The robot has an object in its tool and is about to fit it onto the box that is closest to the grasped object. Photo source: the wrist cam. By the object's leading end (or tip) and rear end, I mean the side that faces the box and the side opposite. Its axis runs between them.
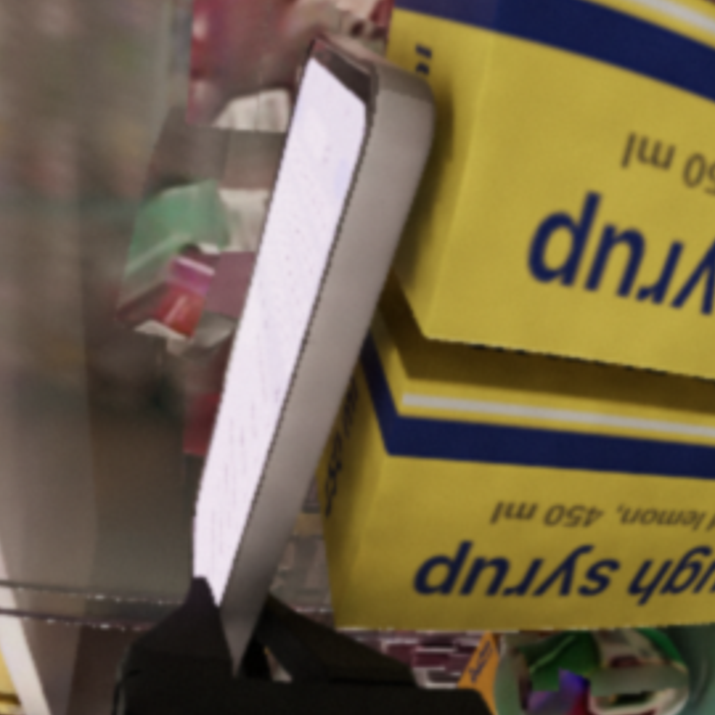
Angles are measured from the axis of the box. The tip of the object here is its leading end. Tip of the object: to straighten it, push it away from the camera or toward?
Toward

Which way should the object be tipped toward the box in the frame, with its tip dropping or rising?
rising

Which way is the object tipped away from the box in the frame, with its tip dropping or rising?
dropping

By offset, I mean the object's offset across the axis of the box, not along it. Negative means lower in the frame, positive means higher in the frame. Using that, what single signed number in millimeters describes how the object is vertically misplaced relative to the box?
+5.4 mm

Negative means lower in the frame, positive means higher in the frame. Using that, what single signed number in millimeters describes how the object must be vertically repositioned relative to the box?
-5.4 mm
